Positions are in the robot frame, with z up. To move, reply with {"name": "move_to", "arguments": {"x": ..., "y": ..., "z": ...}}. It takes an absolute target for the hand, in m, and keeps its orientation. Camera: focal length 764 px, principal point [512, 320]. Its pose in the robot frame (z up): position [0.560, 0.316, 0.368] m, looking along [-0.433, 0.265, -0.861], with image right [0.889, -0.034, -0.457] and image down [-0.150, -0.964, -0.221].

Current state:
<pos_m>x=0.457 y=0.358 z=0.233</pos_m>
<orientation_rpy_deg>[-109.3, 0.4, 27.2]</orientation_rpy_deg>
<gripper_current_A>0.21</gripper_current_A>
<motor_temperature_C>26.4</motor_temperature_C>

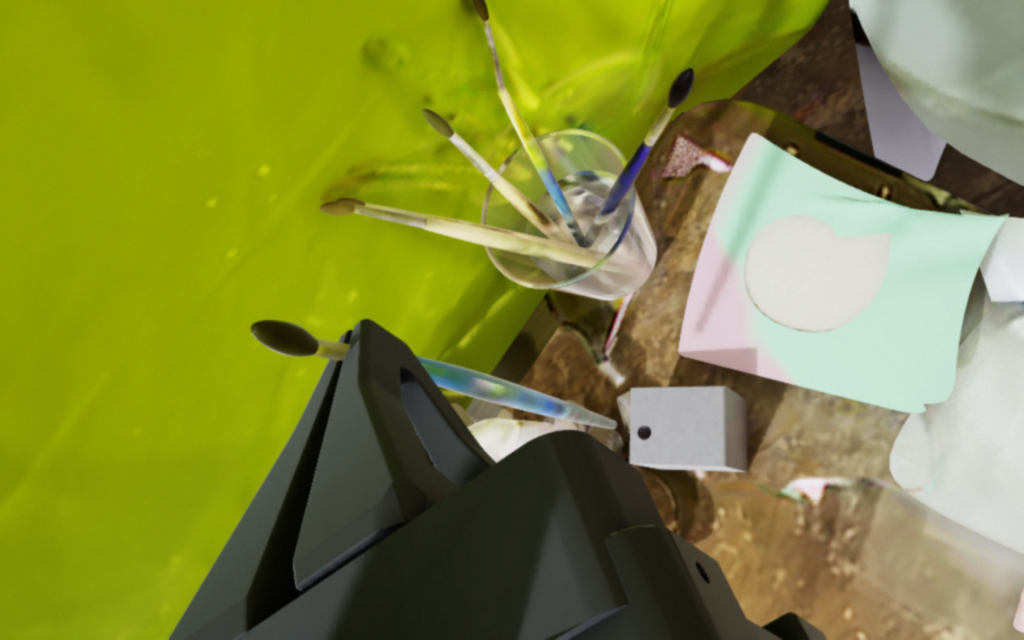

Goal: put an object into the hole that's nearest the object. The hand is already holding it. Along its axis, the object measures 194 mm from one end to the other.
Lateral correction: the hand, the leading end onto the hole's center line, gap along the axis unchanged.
{"name": "move_to", "arguments": {"x": 0.460, "y": 0.358, "z": 0.233}}
